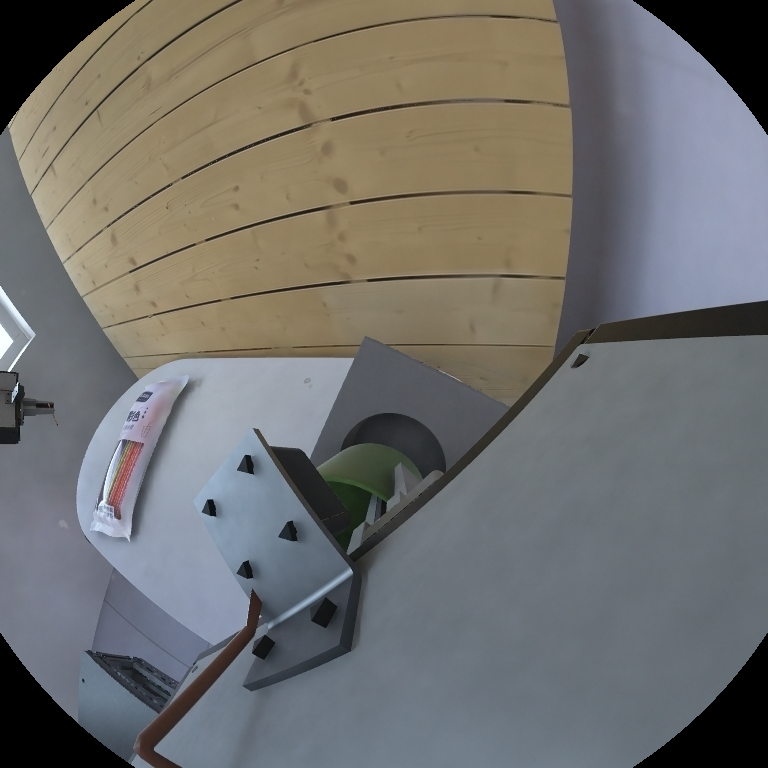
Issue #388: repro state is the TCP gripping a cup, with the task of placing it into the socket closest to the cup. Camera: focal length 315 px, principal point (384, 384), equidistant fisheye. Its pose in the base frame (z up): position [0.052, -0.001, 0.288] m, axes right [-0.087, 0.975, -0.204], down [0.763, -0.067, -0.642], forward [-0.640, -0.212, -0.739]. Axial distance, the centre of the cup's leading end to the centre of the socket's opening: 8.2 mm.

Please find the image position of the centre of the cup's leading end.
(371, 495)
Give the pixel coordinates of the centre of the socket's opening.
(390, 467)
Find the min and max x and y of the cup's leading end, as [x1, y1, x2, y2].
[320, 443, 425, 542]
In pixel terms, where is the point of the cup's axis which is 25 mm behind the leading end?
(364, 507)
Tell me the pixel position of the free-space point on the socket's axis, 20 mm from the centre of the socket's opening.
(383, 475)
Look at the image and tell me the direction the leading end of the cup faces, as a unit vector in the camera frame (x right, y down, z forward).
[0.14, 0.02, 0.99]
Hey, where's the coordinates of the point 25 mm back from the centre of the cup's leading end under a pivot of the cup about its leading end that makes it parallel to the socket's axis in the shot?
(360, 508)
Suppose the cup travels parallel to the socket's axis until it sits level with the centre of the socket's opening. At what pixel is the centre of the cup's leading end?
(374, 491)
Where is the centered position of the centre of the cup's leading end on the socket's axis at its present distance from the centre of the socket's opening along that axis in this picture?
(387, 470)
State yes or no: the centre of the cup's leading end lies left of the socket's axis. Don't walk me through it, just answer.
yes
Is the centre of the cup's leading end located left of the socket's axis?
yes
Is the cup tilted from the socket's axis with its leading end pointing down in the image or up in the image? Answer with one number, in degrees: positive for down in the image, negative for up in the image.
+2
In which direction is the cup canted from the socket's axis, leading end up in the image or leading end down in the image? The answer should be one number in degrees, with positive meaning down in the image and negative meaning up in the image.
+2
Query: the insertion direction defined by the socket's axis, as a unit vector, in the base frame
[-0.66, 0.03, -0.75]
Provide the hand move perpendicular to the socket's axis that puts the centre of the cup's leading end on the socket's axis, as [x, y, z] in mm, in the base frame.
[-13.8, 12.9, 12.6]
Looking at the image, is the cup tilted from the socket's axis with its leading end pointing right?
no
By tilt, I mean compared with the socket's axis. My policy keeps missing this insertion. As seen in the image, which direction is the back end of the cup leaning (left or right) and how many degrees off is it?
Right, 6 degrees
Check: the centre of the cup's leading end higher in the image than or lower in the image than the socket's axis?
lower
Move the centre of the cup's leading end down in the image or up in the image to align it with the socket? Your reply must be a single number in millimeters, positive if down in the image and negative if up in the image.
-19.6
